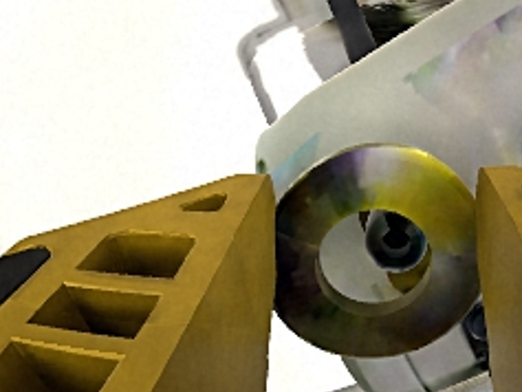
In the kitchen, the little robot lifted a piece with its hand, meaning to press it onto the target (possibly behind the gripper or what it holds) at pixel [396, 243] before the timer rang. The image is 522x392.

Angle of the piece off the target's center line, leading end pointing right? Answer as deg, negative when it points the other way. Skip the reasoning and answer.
0
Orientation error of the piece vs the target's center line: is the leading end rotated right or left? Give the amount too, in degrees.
0°
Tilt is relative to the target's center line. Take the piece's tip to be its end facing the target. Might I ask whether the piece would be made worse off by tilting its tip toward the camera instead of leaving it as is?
Yes
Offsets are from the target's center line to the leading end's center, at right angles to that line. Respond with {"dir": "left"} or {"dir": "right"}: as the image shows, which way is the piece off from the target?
{"dir": "left"}
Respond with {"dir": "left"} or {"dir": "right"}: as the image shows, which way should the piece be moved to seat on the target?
{"dir": "right"}
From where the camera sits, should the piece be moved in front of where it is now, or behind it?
behind
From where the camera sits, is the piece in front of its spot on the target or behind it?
in front
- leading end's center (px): [372, 251]
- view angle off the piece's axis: 21°
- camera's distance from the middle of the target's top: 11.6 cm
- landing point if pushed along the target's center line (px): [373, 234]
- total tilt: 5°
